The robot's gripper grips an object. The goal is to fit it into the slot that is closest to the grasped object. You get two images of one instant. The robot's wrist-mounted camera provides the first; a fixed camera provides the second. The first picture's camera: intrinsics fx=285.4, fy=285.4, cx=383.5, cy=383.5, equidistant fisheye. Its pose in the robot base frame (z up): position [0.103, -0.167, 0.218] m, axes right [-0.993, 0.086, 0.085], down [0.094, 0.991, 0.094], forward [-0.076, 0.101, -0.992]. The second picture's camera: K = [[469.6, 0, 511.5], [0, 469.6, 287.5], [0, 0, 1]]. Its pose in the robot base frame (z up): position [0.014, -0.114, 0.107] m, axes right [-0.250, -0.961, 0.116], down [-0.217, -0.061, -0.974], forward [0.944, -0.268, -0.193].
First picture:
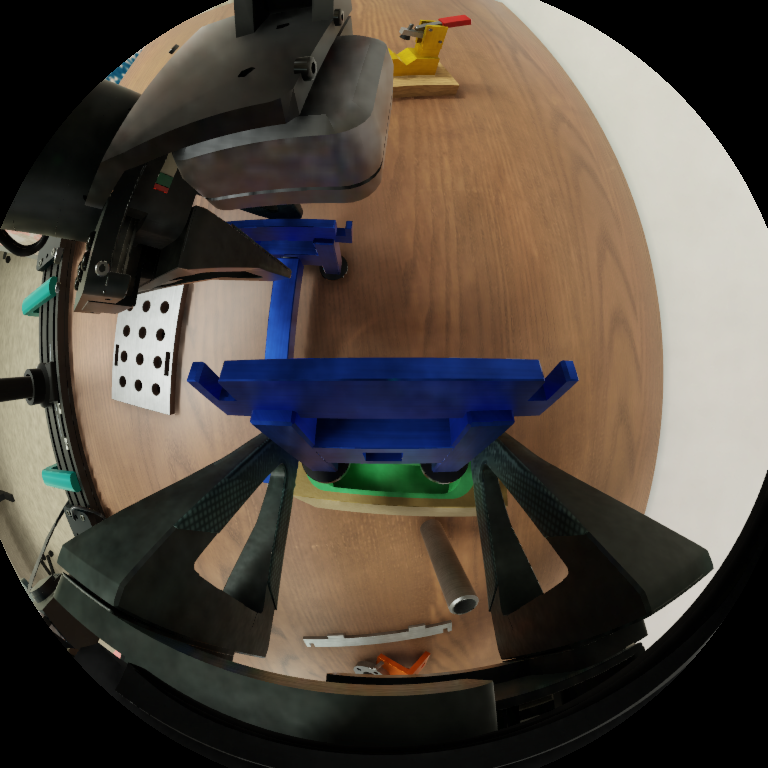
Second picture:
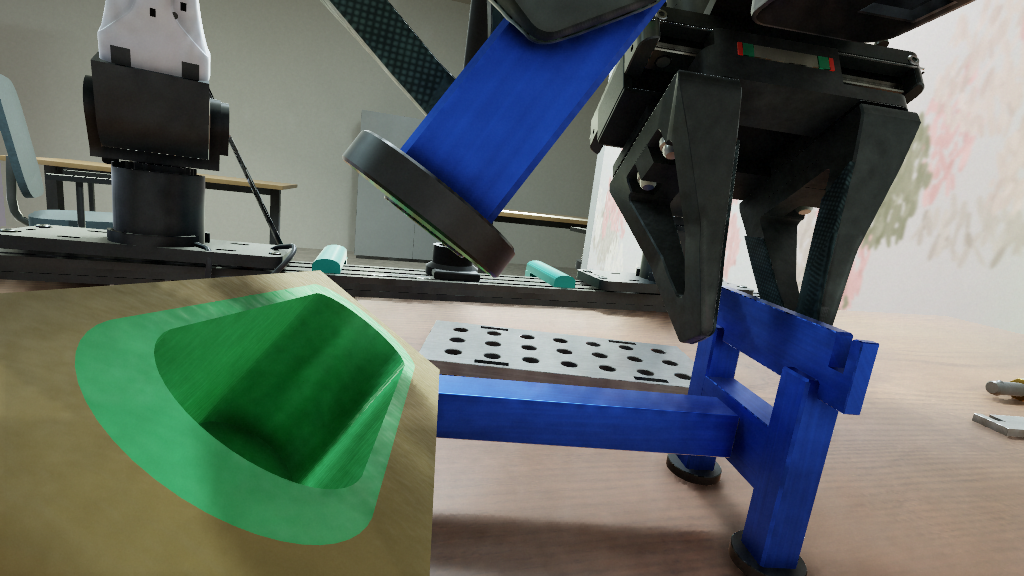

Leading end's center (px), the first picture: [384, 460]
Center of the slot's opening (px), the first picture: [390, 468]
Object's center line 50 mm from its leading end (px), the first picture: [382, 423]
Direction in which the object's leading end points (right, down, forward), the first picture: [0.02, 0.46, 0.89]
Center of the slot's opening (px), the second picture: [331, 354]
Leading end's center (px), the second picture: [422, 226]
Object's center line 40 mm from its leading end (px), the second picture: [565, 44]
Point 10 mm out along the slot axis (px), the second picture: [372, 308]
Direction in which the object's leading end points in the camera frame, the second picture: [-0.61, 0.79, -0.03]
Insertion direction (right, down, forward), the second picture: [-0.66, 0.75, -0.05]
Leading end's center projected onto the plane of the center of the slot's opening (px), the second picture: [320, 340]
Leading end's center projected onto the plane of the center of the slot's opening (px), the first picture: [386, 474]
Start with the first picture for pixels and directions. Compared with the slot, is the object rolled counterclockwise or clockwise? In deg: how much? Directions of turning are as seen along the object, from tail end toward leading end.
Counterclockwise, 4°
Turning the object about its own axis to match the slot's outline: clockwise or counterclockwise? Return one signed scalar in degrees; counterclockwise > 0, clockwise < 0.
-4
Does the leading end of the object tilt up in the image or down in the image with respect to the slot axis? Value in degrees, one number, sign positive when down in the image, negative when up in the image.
-4
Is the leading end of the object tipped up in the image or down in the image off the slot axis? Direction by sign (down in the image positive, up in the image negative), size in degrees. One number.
-4
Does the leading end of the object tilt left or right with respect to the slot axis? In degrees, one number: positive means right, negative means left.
-1
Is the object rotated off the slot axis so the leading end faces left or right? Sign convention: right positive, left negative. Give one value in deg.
-1
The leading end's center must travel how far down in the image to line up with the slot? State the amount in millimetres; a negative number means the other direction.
-2.9
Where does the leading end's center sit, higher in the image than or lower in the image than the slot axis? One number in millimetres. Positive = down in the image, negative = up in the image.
2.9
